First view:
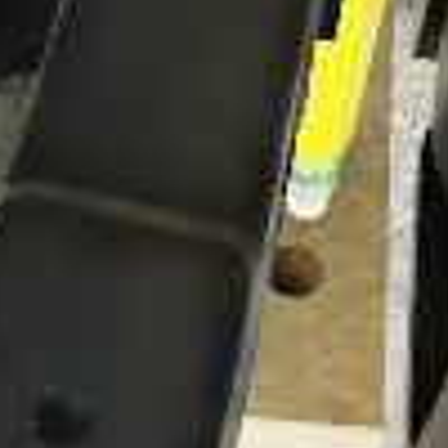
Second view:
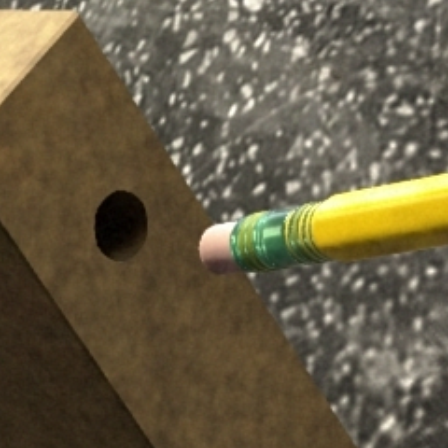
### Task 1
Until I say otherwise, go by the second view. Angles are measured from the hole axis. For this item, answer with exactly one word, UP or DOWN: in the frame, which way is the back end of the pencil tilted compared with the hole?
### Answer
UP
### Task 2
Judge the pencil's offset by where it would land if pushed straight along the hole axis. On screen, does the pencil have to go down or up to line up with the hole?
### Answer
Up
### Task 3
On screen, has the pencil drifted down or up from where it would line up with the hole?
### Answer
Down
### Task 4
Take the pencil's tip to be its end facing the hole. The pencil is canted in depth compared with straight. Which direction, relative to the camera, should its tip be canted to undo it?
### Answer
Toward the camera
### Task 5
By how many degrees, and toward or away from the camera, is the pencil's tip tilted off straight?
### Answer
7.3 degrees, away from the camera.
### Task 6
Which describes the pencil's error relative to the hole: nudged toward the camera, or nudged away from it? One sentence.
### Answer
It's nudged away from the camera.
